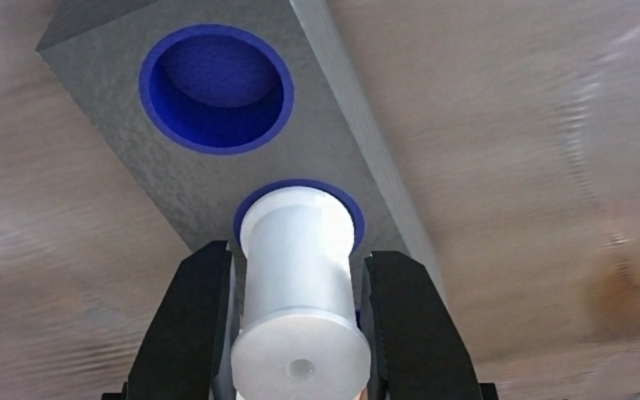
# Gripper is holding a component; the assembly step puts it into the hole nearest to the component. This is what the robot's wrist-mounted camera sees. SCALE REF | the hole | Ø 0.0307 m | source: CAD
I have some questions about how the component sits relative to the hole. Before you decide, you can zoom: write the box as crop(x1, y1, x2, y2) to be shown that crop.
crop(170, 90, 480, 400)
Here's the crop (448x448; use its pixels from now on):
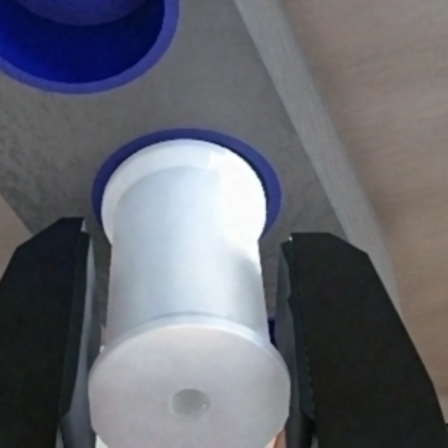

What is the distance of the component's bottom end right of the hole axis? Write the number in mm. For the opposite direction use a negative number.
-0.5

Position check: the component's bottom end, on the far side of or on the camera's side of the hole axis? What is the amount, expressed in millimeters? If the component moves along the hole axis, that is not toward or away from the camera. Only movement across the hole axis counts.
Camera's side, 0.5 mm

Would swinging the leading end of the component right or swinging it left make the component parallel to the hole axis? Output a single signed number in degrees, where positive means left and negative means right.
-1

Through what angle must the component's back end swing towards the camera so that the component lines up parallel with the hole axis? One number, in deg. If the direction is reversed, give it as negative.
-9

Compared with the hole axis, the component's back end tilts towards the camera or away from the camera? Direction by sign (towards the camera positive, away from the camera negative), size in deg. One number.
9
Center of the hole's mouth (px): (186,201)
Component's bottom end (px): (183,207)
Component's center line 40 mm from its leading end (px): (187,360)
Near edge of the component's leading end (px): (183,138)
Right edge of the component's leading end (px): (265,207)
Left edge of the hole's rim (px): (104,201)
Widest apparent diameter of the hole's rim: 164 px
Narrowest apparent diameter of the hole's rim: 118 px
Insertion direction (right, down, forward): [-0.02, -0.66, 0.75]
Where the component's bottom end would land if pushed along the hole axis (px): (184,199)
